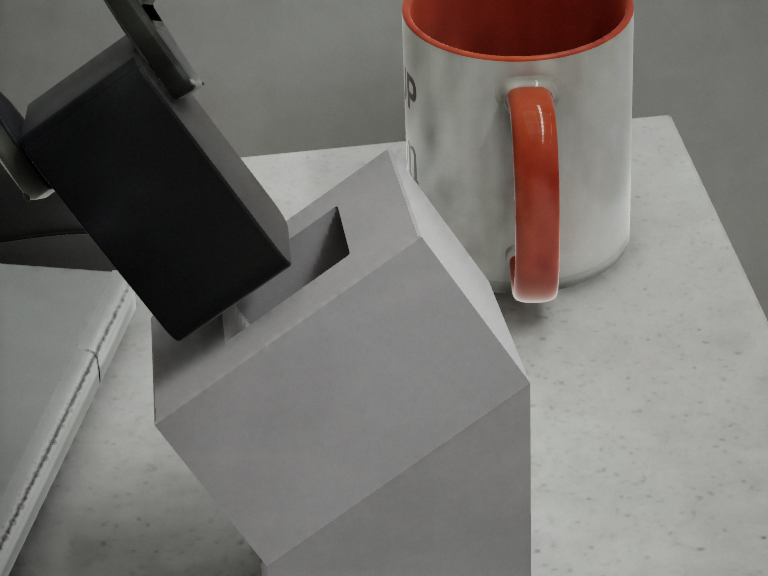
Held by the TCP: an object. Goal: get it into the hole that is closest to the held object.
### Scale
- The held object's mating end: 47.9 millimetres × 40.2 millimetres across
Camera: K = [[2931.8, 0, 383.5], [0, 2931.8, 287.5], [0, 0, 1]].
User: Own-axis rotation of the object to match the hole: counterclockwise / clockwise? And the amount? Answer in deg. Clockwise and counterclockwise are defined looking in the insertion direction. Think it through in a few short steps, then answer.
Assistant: Across its leading end, its midline runs from (180,323) to (291,245)
Matched to the hole, that would run from (180,323) to (291,244)
So it's rolled about 2° clockwise
Answer: counterclockwise, 2°
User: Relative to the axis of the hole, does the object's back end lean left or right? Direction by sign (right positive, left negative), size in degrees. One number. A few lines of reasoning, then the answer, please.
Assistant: Leading end at (235,284)
50 mm back along its center line: (132,150)
If it were straight, that would be at (132,150)
The difference has a component of 0.2 px left
At about 3.51 px/mm, that's 0.2 / 3.51 = 0.1 mm
Its back end leans asin(0.1 / 50) = 0° that way
Answer: 0
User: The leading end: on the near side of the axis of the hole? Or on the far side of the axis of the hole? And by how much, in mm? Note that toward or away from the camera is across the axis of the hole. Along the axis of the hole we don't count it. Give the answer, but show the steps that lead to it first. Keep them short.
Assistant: Leading end at (235,284), hole at (282,272)
Gap along the axis ≈ 7.0 mm
Pushed straight in, it lands at (249,302)
Its miss has a component of 4.4 px to the near side
Scale that way ≈ 0.91 px/mm
Offset = 4.4 / 0.91 = 4.8 mm
Answer: near side, 4.8 mm
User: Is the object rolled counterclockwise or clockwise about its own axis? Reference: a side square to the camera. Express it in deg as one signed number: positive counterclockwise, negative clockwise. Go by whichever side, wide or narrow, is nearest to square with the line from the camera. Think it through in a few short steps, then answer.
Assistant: Across its leading end, its midline runs from (180,323) to (291,245)
Square to the camera, that would run from (180,326) to (290,242)
So it's rolled about 10° clockwise
Answer: -10
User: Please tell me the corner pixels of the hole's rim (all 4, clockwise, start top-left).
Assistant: (219,289), (337,205), (350,254), (225,342)
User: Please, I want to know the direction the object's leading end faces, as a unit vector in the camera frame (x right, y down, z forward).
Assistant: [0.58, 0.76, 0.29]
